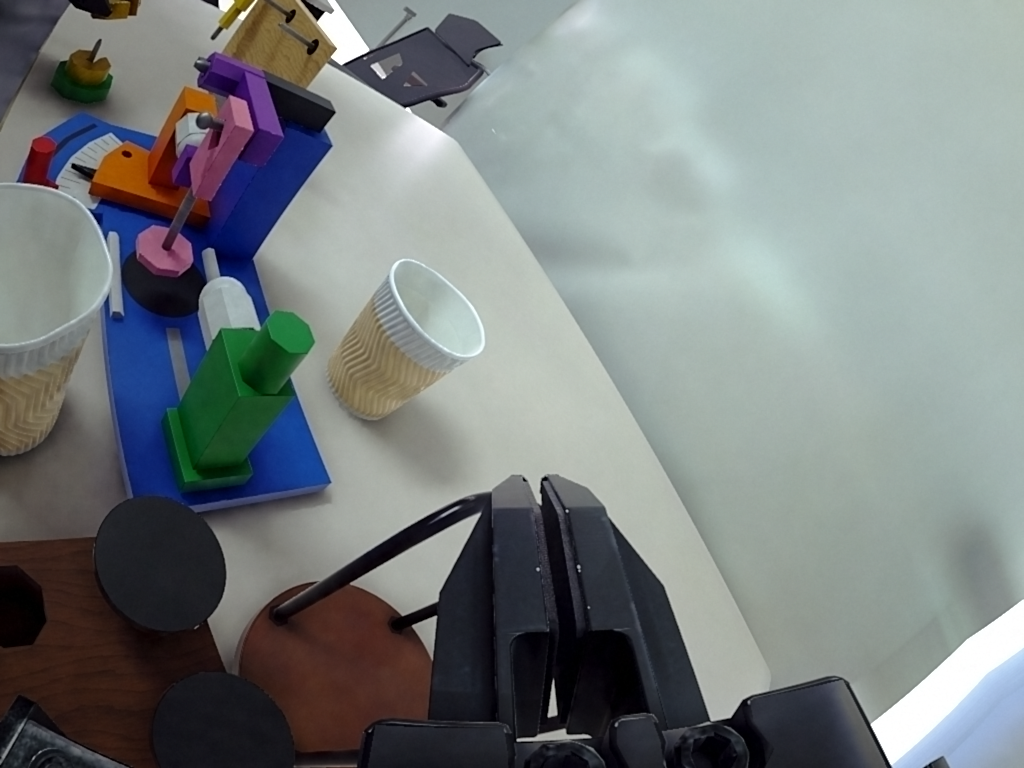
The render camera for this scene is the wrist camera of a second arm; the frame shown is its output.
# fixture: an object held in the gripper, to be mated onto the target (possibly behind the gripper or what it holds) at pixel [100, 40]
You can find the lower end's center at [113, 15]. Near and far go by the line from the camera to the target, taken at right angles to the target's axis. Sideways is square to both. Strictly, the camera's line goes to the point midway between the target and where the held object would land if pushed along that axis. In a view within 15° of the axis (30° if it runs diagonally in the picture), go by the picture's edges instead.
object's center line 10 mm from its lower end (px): [115, 3]
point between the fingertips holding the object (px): [124, 8]
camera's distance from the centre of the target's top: 45.4 cm
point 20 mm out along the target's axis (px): [110, 17]
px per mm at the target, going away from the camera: 0.5
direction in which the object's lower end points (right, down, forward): [-0.42, 0.65, 0.63]
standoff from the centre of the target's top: 23.5 mm
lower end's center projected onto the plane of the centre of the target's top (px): [100, 42]

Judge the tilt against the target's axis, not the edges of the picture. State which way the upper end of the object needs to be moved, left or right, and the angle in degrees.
Right, 19.4 degrees
